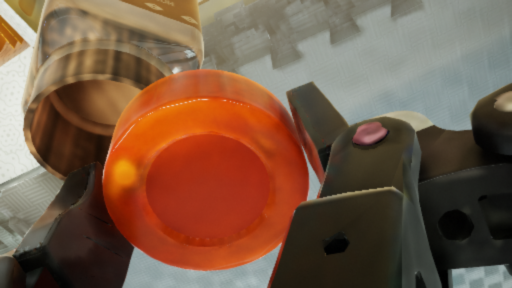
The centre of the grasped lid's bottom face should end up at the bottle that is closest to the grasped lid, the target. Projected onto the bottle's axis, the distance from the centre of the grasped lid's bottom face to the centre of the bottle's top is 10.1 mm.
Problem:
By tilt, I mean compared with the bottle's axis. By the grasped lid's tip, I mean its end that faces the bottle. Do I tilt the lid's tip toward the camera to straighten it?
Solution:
Yes.
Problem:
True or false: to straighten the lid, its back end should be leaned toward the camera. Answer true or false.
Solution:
false
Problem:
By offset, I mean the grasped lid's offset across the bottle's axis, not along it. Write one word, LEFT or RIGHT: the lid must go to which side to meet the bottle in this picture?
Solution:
LEFT
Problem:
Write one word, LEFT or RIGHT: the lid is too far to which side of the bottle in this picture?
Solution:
RIGHT
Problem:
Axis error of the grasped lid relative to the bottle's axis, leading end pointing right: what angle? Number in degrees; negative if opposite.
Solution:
+5
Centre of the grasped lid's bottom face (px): (207, 158)
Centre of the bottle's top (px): (104, 138)
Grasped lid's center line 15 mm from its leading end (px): (207, 191)
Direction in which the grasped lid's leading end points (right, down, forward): [-0.09, -0.45, 0.89]
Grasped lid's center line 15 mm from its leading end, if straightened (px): (212, 204)
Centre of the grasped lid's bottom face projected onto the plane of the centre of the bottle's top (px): (205, 131)
